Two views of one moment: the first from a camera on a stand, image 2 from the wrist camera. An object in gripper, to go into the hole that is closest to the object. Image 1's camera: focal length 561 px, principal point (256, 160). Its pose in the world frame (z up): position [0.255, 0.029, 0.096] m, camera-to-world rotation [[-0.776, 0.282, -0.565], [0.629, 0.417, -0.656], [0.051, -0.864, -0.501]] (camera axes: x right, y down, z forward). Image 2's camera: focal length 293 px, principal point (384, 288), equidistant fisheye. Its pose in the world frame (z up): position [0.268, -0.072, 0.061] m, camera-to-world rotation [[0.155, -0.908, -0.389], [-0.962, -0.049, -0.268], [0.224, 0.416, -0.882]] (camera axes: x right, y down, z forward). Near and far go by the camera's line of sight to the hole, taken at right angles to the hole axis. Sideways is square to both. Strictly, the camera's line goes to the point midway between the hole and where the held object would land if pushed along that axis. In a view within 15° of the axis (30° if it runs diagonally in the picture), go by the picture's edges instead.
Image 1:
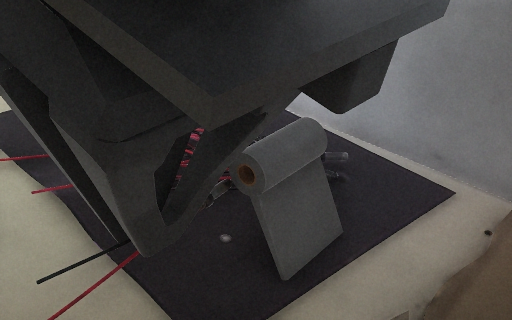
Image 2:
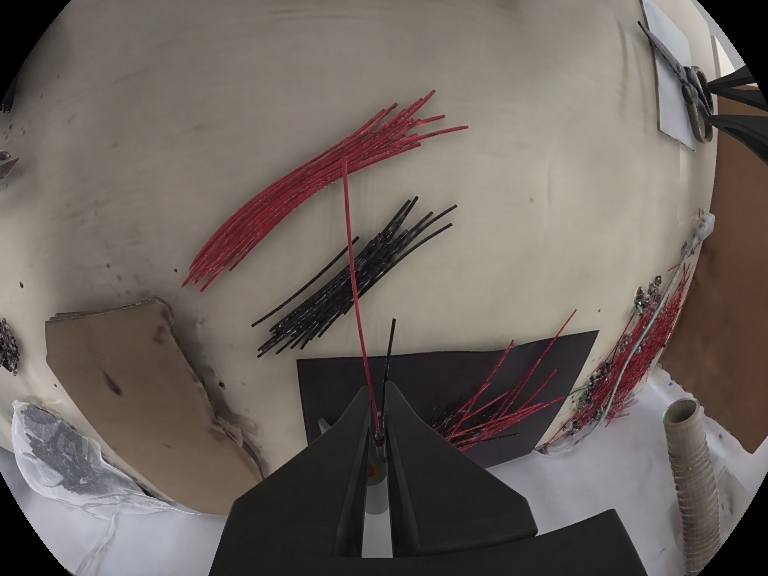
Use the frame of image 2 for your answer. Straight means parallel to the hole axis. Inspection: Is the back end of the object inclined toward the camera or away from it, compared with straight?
The back end is inclined 5° away from the camera.
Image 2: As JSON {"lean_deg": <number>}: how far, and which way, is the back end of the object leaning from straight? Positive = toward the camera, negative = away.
{"lean_deg": -5}
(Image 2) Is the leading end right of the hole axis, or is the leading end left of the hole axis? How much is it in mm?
right, 6.7 mm
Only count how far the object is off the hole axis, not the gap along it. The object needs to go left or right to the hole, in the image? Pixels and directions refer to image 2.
Left
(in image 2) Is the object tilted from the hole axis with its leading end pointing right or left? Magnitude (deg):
0°
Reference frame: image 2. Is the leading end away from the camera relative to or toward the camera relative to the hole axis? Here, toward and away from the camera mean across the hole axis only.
away
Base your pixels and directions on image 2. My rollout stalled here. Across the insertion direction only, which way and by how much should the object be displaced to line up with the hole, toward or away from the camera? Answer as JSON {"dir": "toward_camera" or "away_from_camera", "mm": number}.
{"dir": "toward_camera", "mm": 6.5}
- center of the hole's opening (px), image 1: (246, 174)
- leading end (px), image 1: (229, 182)
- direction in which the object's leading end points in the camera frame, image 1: [0.63, -0.44, 0.64]
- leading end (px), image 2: (381, 456)
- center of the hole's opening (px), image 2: (368, 470)
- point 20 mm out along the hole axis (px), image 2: (364, 448)
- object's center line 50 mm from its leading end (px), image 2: (372, 376)
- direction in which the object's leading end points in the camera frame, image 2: [0.07, 0.93, 0.35]
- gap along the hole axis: 0.4 mm
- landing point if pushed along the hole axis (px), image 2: (381, 457)
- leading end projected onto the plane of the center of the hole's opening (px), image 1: (230, 181)
